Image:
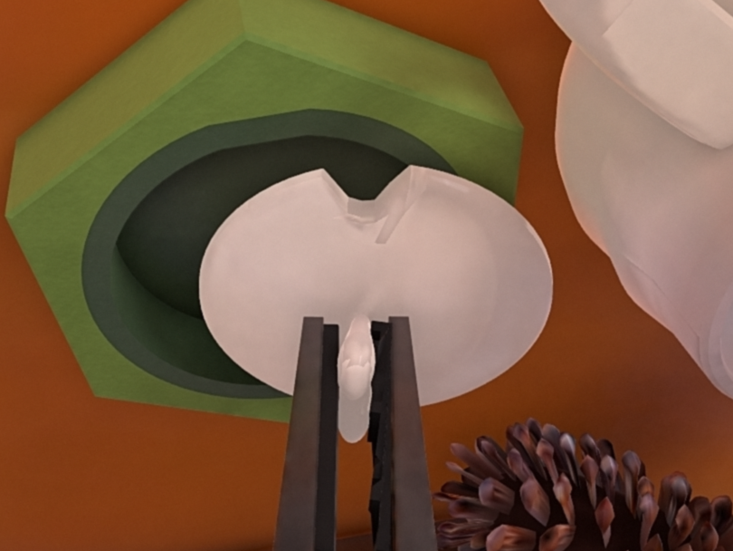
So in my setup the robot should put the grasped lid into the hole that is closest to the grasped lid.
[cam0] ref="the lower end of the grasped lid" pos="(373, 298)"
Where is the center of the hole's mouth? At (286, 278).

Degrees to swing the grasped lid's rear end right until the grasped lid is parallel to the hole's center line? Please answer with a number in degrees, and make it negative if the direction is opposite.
12
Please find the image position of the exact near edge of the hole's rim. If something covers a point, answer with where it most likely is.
(247, 141)
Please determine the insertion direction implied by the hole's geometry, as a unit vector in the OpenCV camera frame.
[-0.16, -0.73, 0.66]
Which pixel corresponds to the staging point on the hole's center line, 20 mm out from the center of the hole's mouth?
(299, 346)
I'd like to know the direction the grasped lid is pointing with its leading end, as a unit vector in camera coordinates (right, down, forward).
[0.04, -0.75, 0.66]
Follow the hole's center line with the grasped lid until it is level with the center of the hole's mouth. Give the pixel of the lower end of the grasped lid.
(365, 268)
